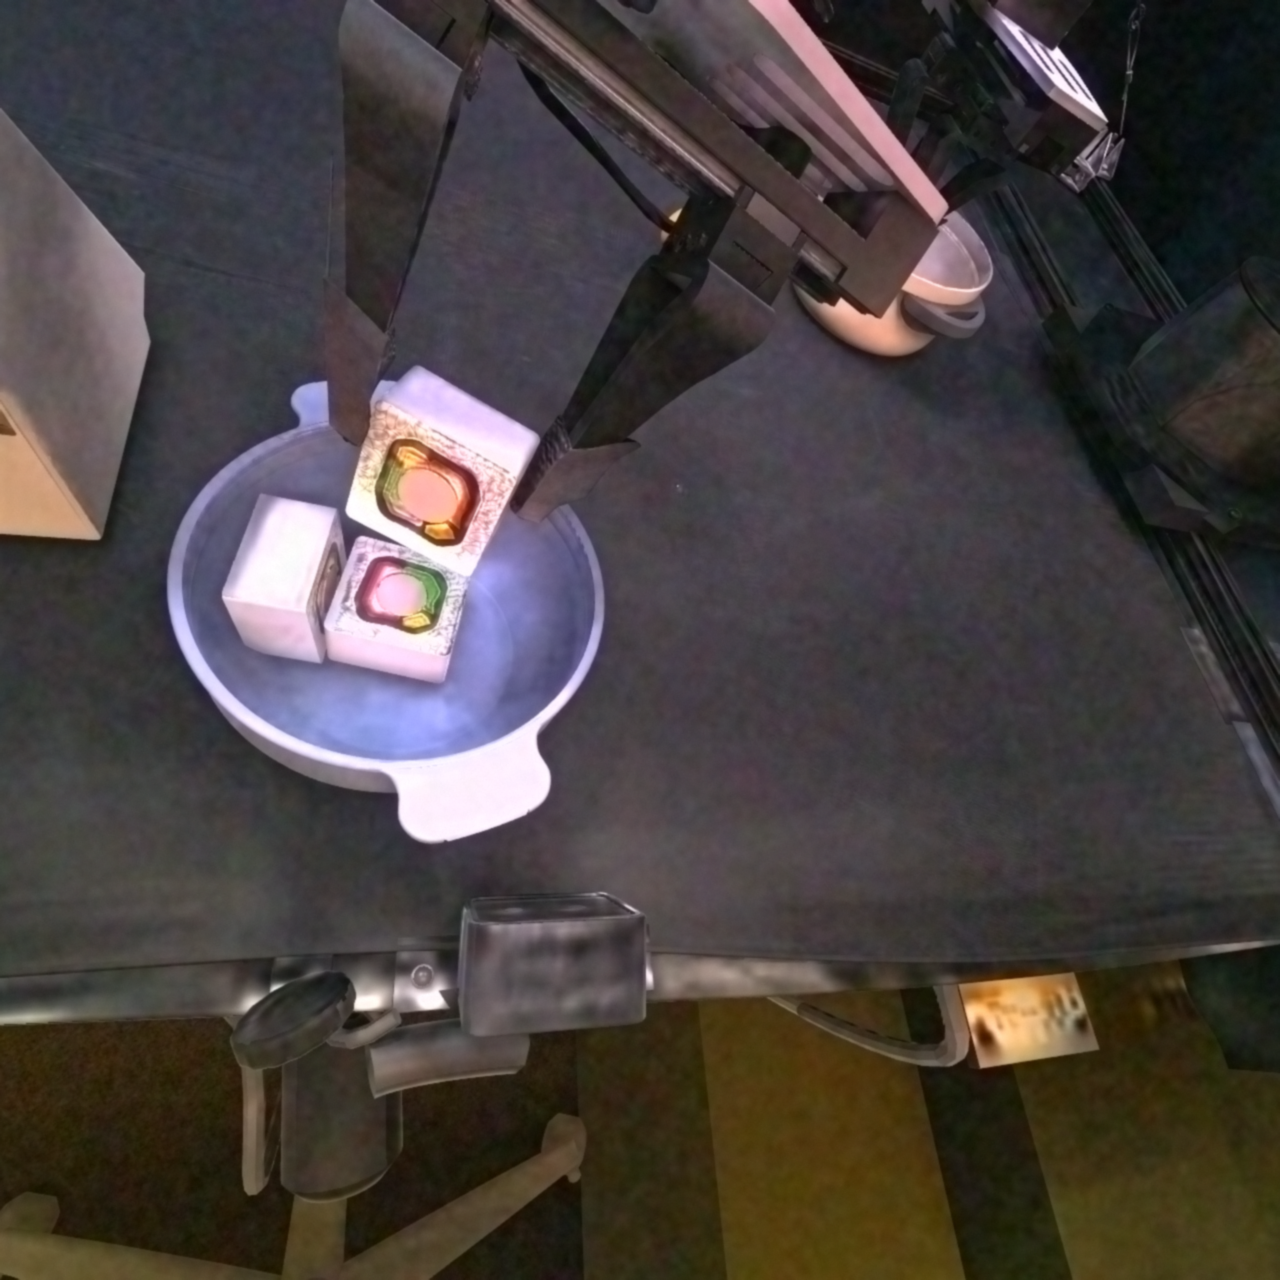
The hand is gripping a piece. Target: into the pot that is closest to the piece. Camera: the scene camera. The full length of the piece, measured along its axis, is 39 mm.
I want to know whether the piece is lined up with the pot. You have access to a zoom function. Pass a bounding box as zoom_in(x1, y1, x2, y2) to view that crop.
zoom_in(0, 340, 690, 1030)
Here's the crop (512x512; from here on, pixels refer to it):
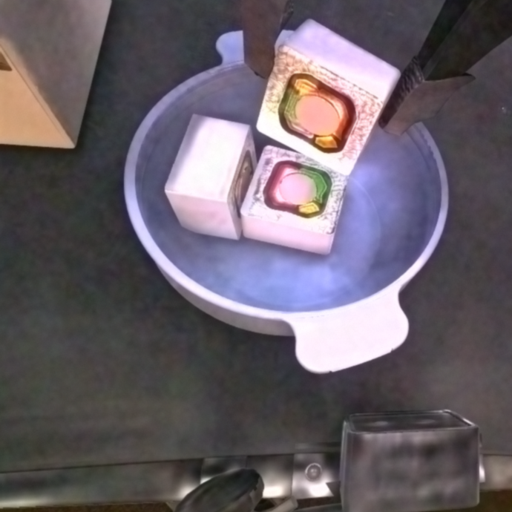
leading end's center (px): (314, 138)
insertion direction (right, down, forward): [-0.34, 0.46, 0.82]
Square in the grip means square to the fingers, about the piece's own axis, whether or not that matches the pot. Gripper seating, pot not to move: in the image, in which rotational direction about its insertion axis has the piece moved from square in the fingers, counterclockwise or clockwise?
Clockwise
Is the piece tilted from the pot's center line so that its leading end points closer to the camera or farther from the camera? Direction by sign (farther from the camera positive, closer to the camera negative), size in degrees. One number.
-11
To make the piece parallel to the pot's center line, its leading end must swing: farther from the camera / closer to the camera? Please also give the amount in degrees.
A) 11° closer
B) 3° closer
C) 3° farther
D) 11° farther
D
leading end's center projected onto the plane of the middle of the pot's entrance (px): (312, 153)
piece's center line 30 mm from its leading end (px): (337, 78)
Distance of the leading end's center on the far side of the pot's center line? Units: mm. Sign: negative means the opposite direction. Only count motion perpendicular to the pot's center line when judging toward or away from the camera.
9.6
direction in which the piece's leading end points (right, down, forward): [-0.48, 0.59, 0.65]
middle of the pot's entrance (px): (304, 172)
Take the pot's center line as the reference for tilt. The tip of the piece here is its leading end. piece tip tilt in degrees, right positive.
-10
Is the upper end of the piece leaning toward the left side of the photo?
No
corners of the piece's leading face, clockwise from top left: (281, 100), (366, 145), (347, 177), (255, 129)
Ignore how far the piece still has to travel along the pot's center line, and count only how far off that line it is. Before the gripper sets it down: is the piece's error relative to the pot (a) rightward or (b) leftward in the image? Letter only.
a
